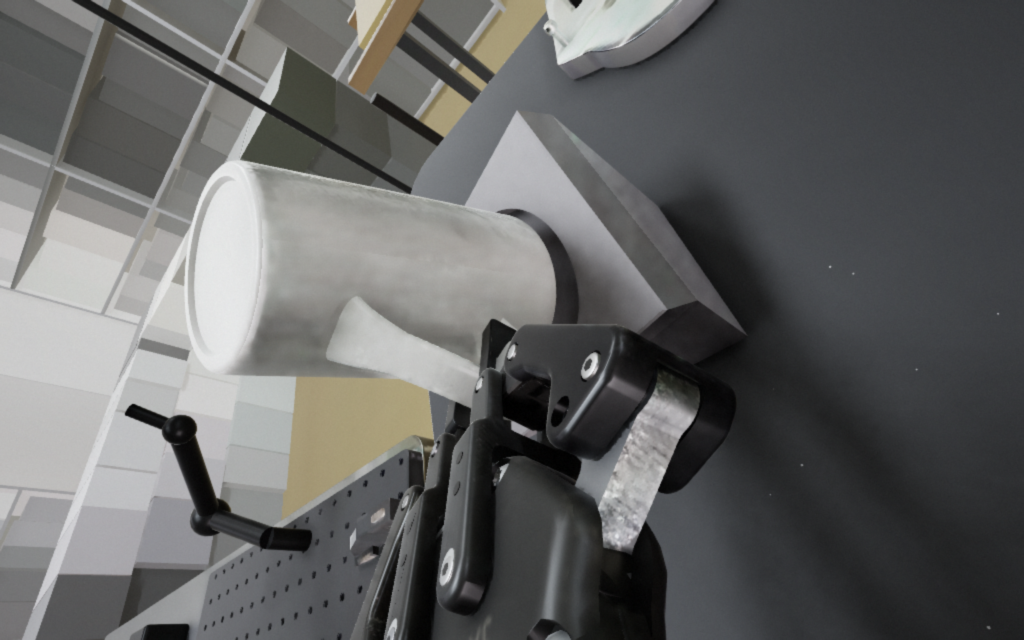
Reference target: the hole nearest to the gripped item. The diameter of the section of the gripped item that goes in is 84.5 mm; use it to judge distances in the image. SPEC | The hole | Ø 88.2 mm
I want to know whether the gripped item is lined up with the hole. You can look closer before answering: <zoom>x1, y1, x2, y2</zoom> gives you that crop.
<zoom>120, 50, 670, 600</zoom>
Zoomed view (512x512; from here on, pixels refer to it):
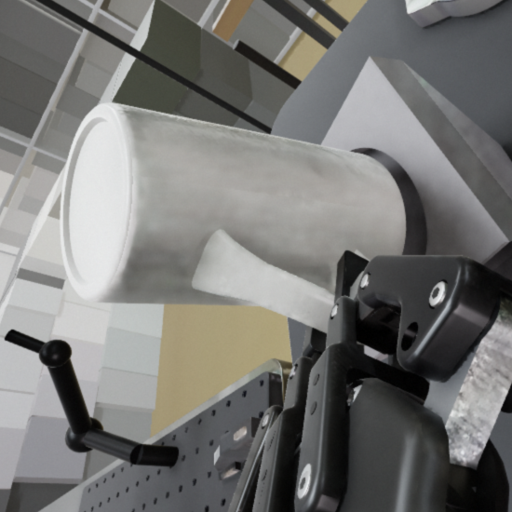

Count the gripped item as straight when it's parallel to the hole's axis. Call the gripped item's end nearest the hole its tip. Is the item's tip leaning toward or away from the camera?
It's leaning away from the camera.

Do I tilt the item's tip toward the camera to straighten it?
Yes.

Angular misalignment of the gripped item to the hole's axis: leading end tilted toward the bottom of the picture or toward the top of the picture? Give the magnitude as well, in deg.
Down, 12°

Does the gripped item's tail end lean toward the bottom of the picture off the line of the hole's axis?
No

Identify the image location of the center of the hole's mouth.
(367, 226)

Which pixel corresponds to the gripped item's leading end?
(345, 230)

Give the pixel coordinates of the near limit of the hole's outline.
(425, 215)

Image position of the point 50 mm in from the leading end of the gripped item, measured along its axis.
(270, 221)

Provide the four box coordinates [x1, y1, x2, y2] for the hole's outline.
[320, 147, 427, 301]

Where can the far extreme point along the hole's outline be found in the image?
(322, 235)

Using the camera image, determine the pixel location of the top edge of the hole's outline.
(352, 149)

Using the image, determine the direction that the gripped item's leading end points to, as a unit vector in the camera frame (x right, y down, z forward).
[0.67, 0.05, 0.74]

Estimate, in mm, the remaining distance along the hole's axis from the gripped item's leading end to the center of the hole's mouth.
16.5 mm

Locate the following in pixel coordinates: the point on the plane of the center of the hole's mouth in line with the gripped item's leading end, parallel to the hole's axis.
(367, 226)

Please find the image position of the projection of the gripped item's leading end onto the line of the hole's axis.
(345, 230)

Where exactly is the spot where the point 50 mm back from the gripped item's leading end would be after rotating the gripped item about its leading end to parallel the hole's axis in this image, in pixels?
(265, 246)
